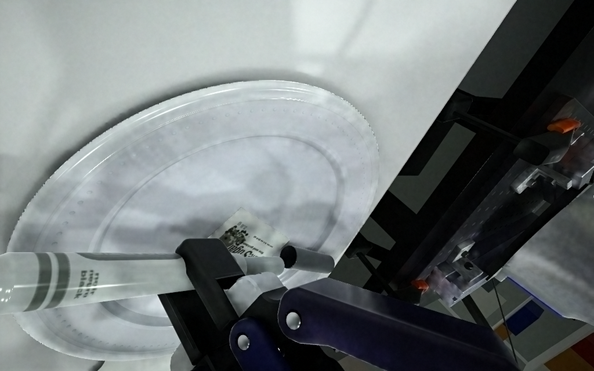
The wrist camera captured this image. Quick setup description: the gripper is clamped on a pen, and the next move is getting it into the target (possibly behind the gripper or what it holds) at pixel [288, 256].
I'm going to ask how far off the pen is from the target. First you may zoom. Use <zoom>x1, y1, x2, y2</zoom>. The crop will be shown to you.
<zoom>210, 210, 330, 330</zoom>
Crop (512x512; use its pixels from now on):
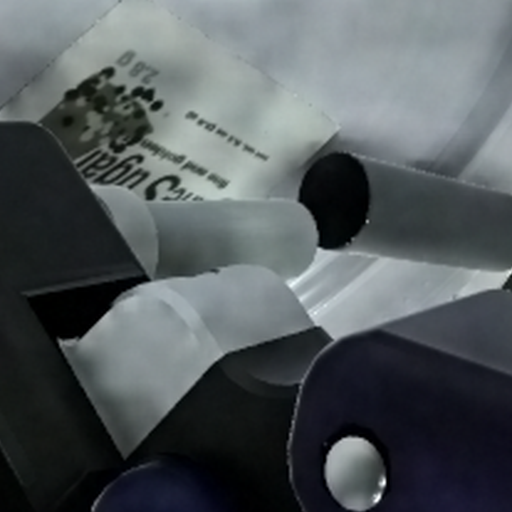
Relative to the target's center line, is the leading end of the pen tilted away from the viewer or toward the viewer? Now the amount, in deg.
9.8° away
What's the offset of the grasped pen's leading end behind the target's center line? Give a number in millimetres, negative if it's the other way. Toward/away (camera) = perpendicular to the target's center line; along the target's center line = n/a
-2.7
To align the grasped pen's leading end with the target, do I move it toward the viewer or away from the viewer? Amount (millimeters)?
2.7 mm away
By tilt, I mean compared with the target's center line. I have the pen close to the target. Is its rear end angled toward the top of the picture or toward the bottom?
Bottom
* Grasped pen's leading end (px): [285, 239]
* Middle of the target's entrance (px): [333, 200]
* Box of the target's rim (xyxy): [298, 152, 370, 248]
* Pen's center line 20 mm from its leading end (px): [197, 244]
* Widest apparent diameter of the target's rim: 97 px
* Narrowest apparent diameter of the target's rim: 71 px
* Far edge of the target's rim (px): [298, 194]
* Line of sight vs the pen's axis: 33.4°
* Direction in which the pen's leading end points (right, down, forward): [0.49, 0.21, 0.85]
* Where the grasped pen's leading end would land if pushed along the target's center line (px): [339, 247]
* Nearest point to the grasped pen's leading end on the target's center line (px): [279, 189]
